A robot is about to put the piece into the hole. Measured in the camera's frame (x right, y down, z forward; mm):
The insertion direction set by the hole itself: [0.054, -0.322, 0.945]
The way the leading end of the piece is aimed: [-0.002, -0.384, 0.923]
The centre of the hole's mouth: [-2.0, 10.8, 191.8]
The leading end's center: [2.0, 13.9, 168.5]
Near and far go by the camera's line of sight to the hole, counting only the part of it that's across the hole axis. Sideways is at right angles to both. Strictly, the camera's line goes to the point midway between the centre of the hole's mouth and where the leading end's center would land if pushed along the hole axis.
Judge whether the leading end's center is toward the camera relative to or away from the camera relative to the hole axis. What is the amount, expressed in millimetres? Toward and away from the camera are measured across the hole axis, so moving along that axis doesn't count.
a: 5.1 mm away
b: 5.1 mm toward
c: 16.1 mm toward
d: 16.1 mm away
b

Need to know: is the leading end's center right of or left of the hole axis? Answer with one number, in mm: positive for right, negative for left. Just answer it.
4.7

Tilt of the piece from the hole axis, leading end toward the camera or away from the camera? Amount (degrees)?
toward, 3°

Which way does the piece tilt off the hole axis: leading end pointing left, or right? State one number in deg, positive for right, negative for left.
-4
